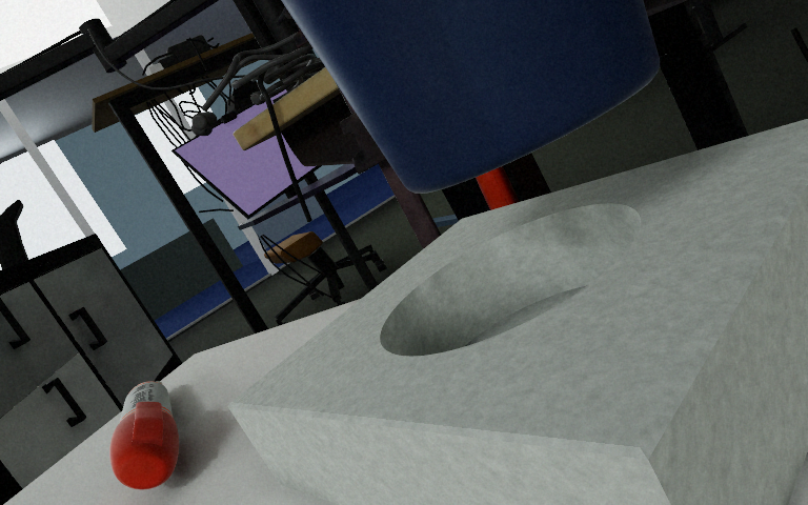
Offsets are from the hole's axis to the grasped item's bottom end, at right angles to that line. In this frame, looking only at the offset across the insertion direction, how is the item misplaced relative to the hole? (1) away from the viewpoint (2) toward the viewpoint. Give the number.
1

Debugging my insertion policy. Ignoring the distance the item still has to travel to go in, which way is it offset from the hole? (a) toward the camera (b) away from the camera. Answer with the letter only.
b

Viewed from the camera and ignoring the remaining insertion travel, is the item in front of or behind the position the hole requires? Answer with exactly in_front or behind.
behind

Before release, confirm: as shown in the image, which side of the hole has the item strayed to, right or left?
Right
